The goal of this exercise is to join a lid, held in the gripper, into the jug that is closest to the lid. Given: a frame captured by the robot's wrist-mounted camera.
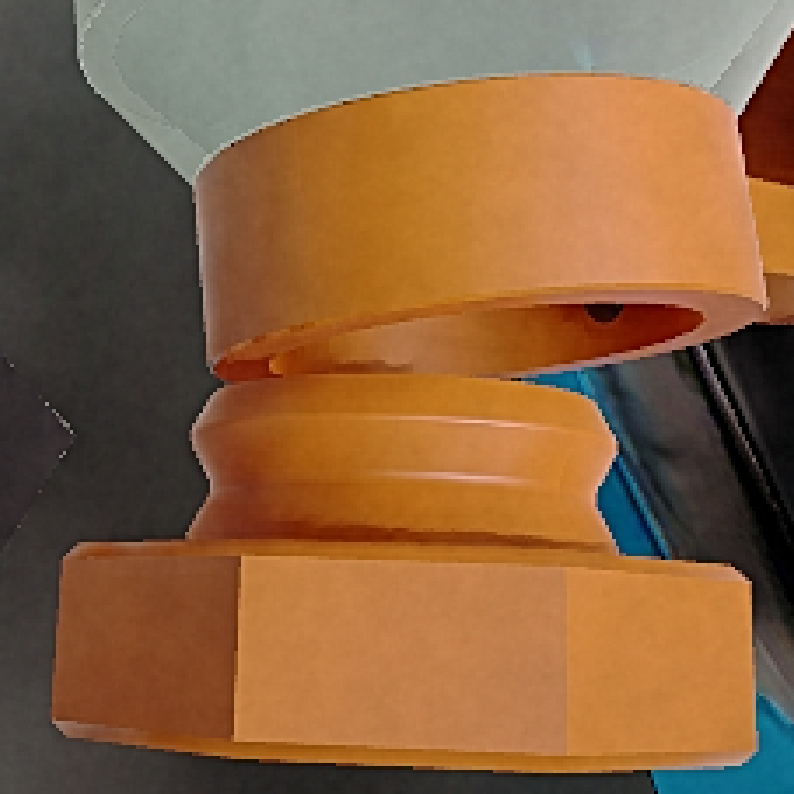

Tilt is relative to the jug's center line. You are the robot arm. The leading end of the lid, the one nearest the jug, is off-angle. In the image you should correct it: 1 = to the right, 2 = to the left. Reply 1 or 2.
2
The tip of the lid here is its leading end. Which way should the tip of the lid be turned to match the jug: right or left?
Left
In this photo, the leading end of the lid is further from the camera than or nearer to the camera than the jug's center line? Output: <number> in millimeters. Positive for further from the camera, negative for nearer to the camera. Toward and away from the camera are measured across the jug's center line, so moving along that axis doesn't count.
-1.1
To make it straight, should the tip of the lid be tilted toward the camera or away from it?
The tip should be tilted 1.7° toward the camera.
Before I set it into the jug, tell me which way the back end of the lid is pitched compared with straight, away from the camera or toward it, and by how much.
Toward the camera by 1.7°
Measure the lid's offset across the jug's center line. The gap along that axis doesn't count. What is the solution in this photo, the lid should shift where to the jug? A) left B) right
B
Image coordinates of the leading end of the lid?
[402, 403]
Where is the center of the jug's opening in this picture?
[483, 347]
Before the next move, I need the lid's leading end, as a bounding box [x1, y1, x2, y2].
[201, 370, 606, 429]
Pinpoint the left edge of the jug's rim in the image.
[268, 370]
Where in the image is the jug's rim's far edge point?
[482, 375]
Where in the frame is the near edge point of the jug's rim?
[486, 309]
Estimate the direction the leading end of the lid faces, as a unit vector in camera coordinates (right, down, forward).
[0.04, -0.96, 0.27]
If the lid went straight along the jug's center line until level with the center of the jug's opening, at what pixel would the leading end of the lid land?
[396, 354]
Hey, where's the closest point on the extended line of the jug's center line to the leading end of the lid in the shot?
[490, 396]
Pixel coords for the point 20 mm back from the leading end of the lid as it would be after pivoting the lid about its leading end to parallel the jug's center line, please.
[434, 694]
